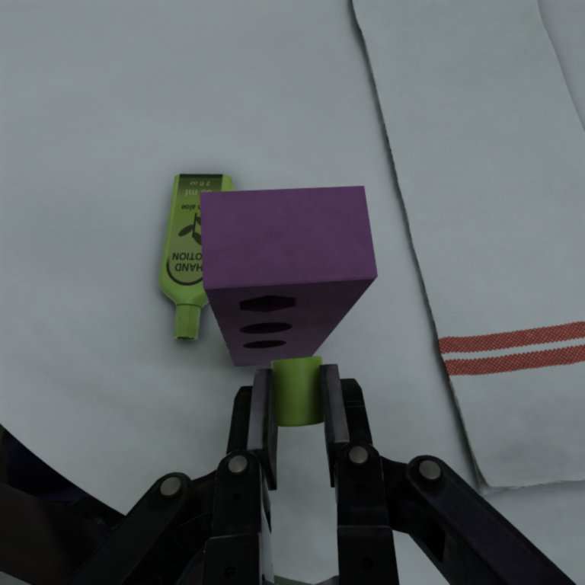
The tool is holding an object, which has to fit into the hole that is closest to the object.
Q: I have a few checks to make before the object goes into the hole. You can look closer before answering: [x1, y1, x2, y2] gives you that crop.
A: [190, 260, 400, 470]
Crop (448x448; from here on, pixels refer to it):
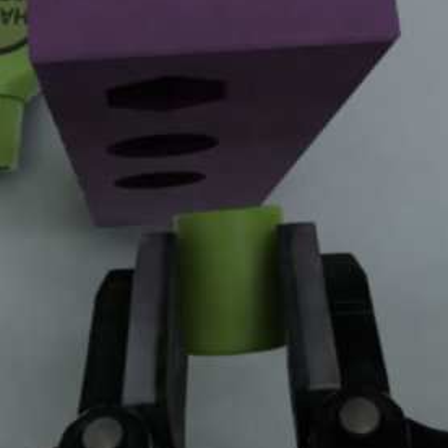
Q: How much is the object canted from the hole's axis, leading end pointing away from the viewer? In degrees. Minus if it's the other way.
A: -6
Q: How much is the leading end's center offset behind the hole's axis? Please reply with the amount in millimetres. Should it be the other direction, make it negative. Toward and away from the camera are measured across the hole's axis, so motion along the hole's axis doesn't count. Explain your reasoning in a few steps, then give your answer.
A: Leading end at [227, 210], hole at [162, 146]
Gap along the axis ≈ 13.0 mm
Pushed straight in, it lands at [221, 139]
Its miss has a component of 2.2 px toward the viewer
Scale that way ≈ 1.11 px/mm
Offset = 2.2 / 1.11 = 2.0 mm
Answer: -2.0
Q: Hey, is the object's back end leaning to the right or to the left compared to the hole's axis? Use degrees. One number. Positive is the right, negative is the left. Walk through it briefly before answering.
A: Leading end at [227, 210]
20 mm back along its center line: [239, 324]
If it were straight, that would be at [238, 324]
The difference has a component of 1.5 px to the right
At about 5.71 px/mm, that's 1.5 / 5.71 = 0.3 mm
Its back end leans asin(0.3 / 20) = 1° that way, so its leading end points to the left
Answer: 1
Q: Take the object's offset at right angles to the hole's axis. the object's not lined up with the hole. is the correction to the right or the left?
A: to the left
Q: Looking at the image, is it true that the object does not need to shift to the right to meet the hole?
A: Yes
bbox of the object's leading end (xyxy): [173, 204, 281, 215]
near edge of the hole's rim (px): [159, 134]
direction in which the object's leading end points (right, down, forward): [-0.10, -0.98, 0.18]
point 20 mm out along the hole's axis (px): [170, 255]
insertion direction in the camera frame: [-0.09, -0.96, 0.28]
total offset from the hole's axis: 11.1 mm
